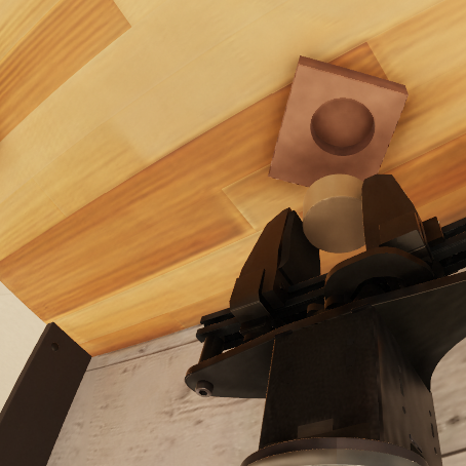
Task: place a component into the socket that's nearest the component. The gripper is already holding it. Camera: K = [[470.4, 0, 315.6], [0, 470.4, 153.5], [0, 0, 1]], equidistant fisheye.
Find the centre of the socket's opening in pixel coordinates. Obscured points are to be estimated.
[342, 127]
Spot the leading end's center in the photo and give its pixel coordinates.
[338, 202]
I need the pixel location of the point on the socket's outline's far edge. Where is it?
[342, 156]
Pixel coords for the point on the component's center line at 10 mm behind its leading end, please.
[339, 218]
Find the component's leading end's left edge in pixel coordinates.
[303, 203]
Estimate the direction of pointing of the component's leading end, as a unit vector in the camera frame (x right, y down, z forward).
[-0.01, -0.51, 0.86]
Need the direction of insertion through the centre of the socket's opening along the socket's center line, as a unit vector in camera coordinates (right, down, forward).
[0.05, -0.49, 0.87]
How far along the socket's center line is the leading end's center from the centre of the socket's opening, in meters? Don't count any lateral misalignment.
0.0322 m
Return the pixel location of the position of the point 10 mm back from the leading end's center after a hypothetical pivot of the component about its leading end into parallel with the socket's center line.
[338, 218]
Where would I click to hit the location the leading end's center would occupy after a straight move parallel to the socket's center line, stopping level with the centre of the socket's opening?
[338, 160]
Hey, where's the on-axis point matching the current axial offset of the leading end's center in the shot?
[342, 166]
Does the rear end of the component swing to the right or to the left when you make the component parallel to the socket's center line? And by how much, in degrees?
left, 3°
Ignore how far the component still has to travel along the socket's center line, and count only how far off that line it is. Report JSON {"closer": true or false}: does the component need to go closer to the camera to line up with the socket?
{"closer": true}
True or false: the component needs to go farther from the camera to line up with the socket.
False
